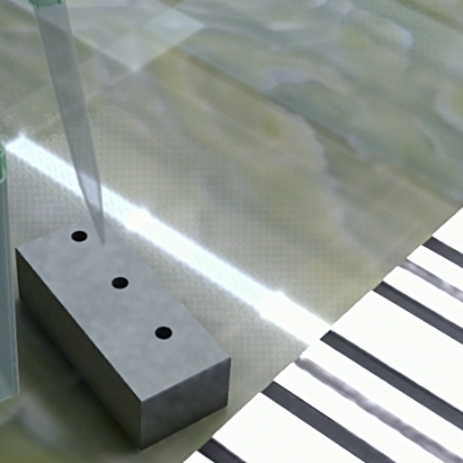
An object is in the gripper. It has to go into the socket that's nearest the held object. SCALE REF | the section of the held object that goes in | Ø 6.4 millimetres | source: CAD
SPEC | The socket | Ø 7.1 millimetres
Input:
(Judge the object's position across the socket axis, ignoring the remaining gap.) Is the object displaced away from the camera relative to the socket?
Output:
No
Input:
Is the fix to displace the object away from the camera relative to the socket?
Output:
Yes
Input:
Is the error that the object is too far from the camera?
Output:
No
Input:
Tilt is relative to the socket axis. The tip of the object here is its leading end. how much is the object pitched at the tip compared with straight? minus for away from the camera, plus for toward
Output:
-5°
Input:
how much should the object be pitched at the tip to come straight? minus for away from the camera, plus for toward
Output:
+5°
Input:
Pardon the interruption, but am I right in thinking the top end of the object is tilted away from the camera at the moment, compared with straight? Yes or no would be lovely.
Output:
No
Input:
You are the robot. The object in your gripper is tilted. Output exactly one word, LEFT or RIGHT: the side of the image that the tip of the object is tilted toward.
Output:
RIGHT
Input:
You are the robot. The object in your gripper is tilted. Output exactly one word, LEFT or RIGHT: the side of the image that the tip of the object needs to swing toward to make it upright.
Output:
LEFT
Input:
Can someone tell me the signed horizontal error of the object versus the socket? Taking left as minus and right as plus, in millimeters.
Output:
-6 mm
